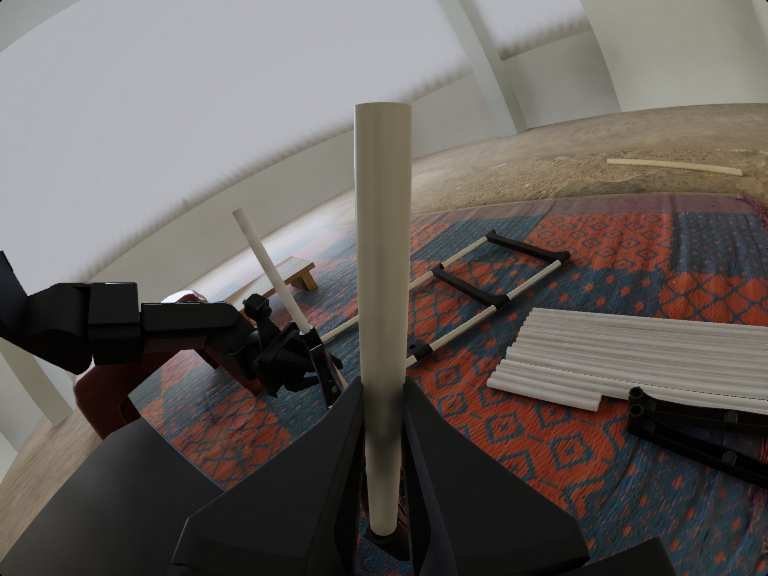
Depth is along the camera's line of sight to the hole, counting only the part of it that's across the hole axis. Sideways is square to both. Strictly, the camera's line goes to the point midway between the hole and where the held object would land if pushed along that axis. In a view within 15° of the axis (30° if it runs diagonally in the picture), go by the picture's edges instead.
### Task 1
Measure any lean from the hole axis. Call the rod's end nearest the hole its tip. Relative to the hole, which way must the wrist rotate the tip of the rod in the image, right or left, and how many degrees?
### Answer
Right, 18 degrees
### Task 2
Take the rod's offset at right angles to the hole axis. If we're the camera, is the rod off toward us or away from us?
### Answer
toward us
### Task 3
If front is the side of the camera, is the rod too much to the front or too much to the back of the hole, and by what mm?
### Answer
Too much to the front, 2.8 mm.
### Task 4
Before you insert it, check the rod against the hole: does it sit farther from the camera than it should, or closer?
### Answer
Closer
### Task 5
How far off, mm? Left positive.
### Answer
-2.0 mm
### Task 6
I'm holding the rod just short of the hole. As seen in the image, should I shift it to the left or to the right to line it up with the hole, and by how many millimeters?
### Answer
To the left, 2.0 mm
